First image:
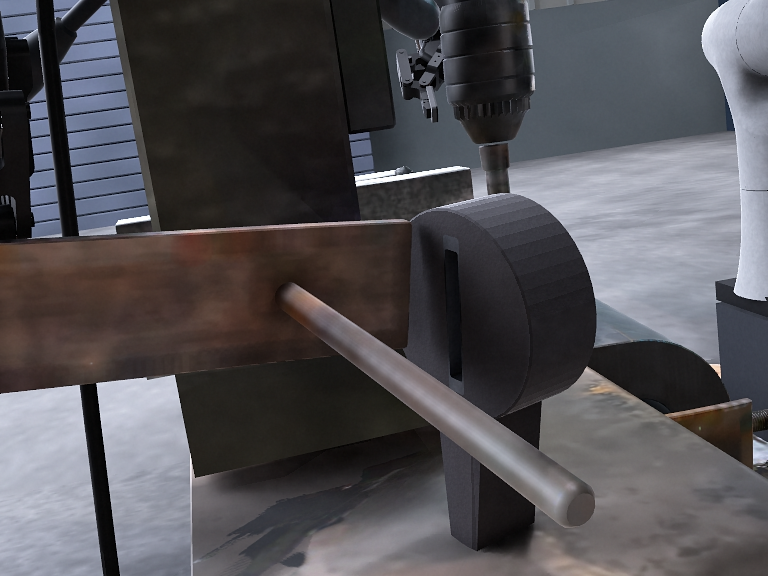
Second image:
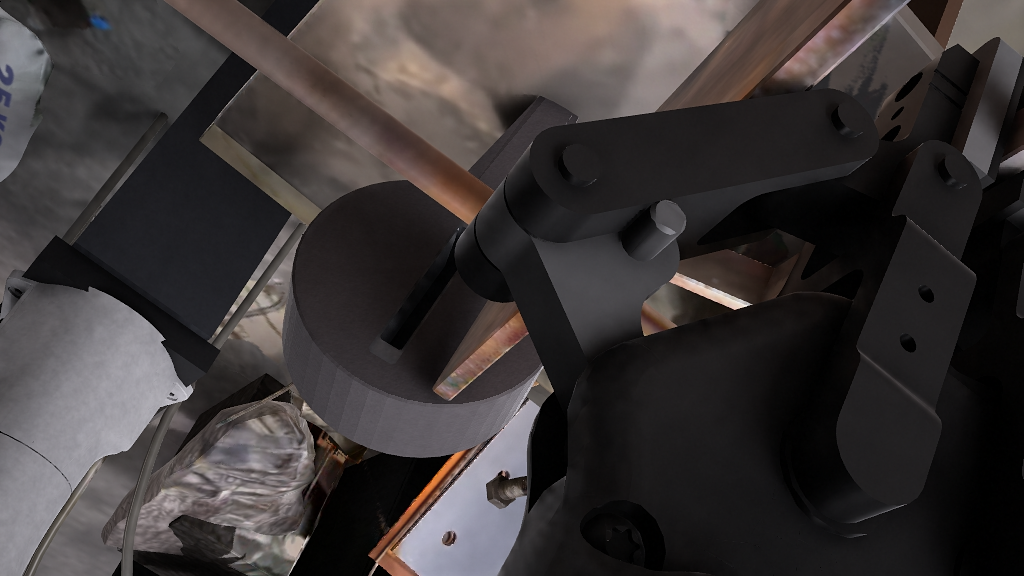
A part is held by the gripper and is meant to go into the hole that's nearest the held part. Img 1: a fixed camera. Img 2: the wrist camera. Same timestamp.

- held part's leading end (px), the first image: [407, 284]
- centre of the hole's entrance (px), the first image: [453, 316]
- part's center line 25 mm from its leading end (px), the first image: [348, 289]
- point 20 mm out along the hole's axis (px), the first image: [412, 329]
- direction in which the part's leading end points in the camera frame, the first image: [0.90, -0.08, 0.43]
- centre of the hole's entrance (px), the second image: [432, 284]
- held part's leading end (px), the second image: [480, 330]
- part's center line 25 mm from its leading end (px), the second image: [513, 297]
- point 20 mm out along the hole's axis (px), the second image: [446, 245]
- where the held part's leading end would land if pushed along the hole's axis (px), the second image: [476, 340]
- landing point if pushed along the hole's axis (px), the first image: [419, 280]

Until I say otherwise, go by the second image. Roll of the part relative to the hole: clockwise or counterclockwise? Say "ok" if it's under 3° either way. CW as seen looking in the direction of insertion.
ok

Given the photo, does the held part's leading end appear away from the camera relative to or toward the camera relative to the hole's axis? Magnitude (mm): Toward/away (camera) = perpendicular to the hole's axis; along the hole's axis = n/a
13 mm toward

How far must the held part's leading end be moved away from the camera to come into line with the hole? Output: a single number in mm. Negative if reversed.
+13

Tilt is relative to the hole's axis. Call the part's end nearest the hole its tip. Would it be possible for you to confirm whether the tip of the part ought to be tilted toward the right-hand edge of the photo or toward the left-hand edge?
It ought to be tilted toward the right-hand edge.

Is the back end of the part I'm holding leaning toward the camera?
Yes.

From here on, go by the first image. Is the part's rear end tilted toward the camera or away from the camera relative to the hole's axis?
away

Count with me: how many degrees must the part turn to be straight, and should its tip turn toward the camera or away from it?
7 degrees, away from the camera.
